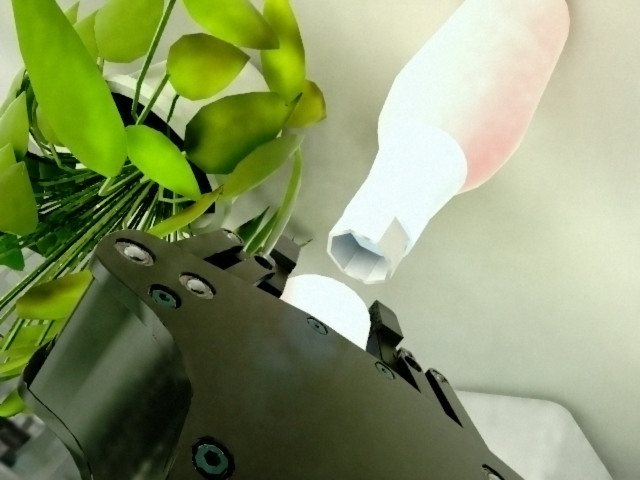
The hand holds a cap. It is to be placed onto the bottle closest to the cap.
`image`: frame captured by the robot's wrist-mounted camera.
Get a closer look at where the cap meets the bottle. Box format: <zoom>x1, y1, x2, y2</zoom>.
<zoom>250, 170, 480, 400</zoom>
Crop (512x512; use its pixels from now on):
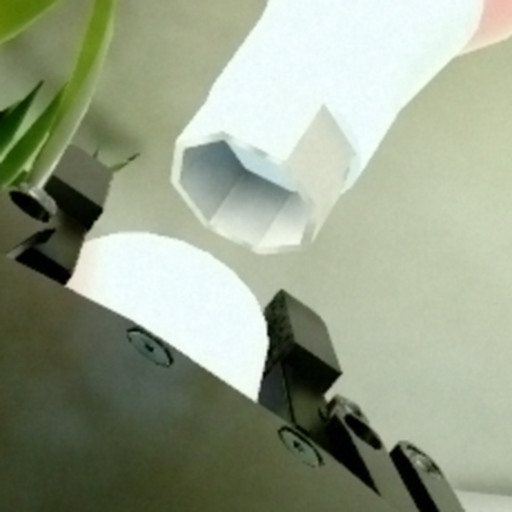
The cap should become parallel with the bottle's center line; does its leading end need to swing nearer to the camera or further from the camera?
nearer
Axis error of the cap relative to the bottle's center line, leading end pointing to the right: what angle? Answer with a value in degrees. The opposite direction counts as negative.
-9
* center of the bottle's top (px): (242, 196)
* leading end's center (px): (153, 327)
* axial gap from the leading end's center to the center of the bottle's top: 25.3 mm
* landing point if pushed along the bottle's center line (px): (241, 195)
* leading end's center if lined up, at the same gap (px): (154, 328)
